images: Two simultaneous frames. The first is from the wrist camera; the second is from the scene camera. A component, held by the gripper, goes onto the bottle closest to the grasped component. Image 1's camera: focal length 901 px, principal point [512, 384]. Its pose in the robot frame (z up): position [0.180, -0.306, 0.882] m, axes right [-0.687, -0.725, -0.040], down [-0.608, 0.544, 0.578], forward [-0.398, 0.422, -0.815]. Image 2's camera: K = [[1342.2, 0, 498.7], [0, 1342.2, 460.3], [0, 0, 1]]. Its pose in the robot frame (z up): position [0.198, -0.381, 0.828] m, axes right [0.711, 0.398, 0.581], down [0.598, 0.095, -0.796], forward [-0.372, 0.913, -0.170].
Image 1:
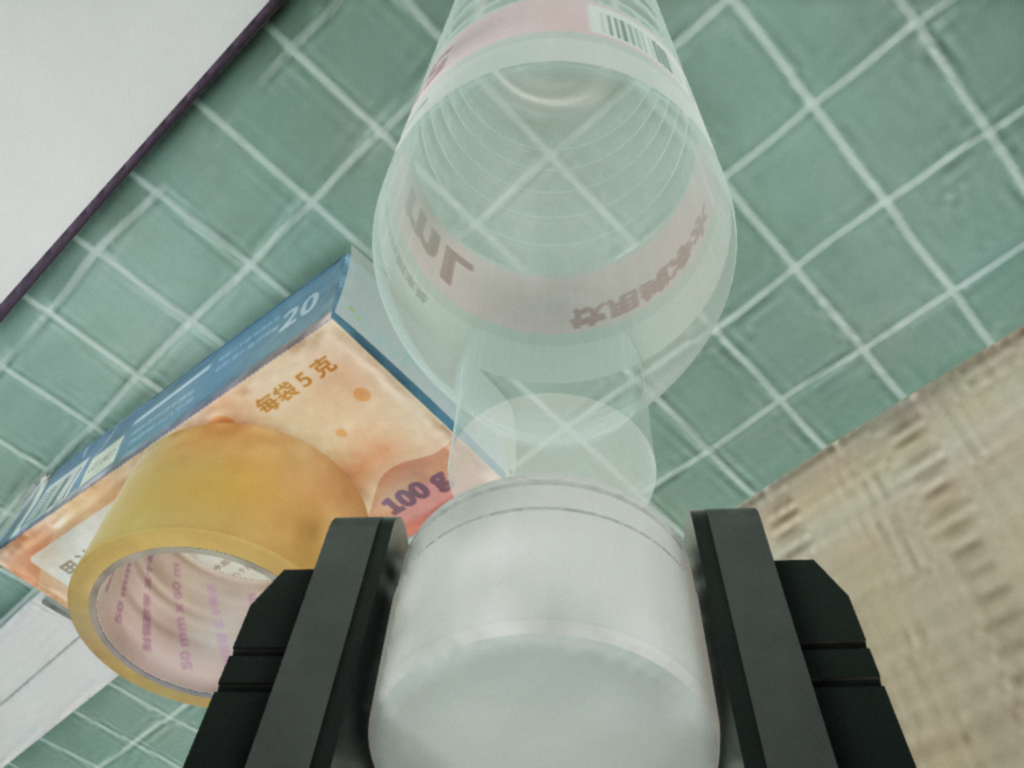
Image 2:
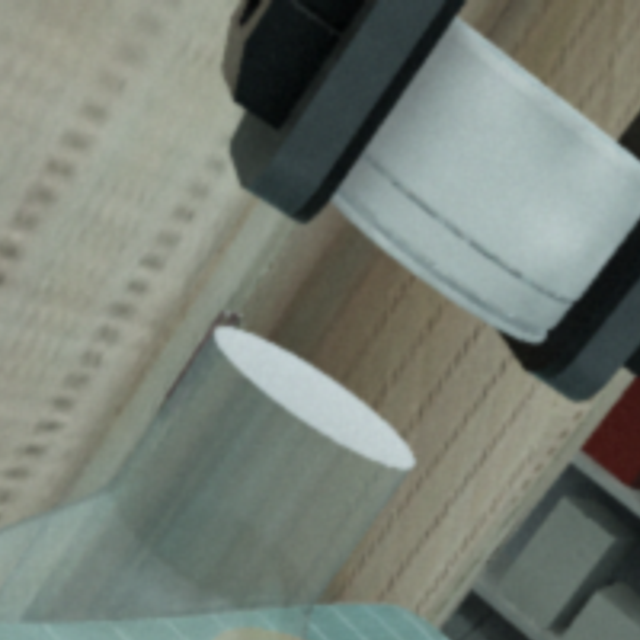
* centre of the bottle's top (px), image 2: [316, 396]
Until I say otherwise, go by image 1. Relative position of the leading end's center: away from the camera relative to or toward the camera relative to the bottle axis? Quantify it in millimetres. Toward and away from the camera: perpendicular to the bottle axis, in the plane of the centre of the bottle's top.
toward, 1.6 mm
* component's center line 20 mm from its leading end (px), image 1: [543, 752]
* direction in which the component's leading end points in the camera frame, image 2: [-0.60, 0.76, 0.24]
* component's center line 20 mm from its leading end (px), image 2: [542, 97]
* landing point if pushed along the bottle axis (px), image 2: [322, 404]
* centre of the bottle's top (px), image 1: [551, 477]
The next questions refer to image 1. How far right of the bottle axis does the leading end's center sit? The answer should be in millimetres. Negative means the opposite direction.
-0.5
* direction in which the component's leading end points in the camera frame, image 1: [0.05, -0.51, 0.86]
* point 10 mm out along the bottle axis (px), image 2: [368, 322]
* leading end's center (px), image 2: [427, 253]
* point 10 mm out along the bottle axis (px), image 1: [551, 534]
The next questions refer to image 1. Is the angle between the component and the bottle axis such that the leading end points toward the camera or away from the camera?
away
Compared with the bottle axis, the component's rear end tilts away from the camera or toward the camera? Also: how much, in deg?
toward, 4.6°
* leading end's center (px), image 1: [546, 589]
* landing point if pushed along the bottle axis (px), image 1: [547, 467]
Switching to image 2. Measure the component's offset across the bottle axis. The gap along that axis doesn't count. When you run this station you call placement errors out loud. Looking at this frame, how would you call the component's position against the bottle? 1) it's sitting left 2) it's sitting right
2
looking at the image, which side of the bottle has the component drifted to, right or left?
right
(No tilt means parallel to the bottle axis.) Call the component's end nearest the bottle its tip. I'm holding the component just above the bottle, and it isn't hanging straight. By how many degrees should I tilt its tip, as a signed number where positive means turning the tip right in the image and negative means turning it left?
1.7°
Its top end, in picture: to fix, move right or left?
left
